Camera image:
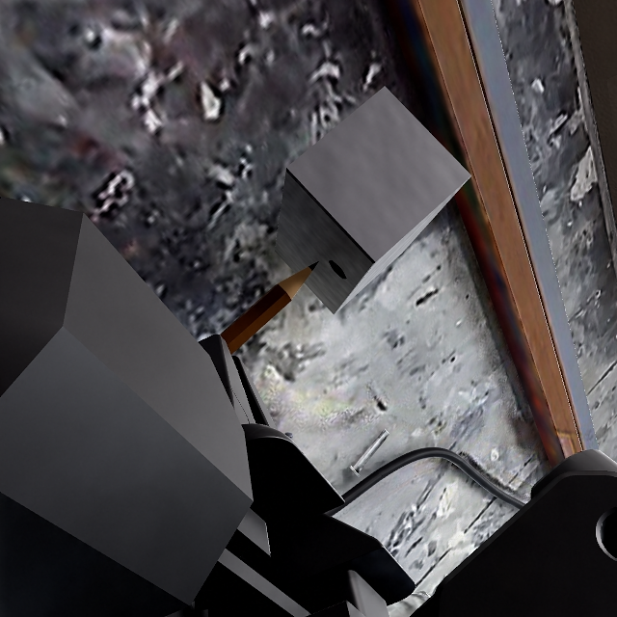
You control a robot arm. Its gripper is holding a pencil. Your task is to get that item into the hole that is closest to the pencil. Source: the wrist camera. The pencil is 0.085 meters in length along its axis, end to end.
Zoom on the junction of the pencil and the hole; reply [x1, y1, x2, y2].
[200, 200, 360, 360]
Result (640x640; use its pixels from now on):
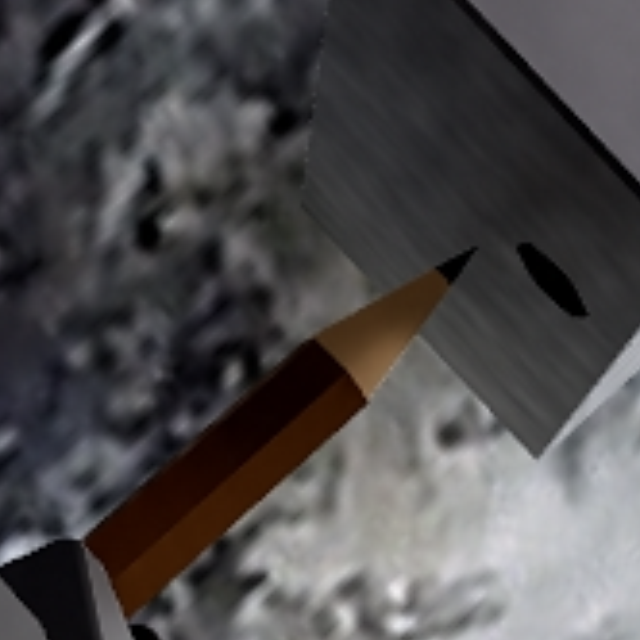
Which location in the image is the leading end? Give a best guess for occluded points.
(479, 244)
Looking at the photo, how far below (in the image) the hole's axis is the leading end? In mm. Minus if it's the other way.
-5.8
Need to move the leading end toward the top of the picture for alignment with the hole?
no
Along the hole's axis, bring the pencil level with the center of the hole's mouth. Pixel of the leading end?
(494, 230)
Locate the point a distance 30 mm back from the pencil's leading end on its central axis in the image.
(190, 502)
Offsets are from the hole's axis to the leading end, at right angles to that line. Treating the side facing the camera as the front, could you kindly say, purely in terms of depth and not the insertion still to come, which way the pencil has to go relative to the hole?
Toward the front
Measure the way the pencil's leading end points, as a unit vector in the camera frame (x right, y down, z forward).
[0.73, -0.66, 0.19]
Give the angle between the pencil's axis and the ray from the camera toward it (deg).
75°
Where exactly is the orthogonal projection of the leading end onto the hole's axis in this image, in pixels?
(535, 295)
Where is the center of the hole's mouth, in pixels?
(551, 280)
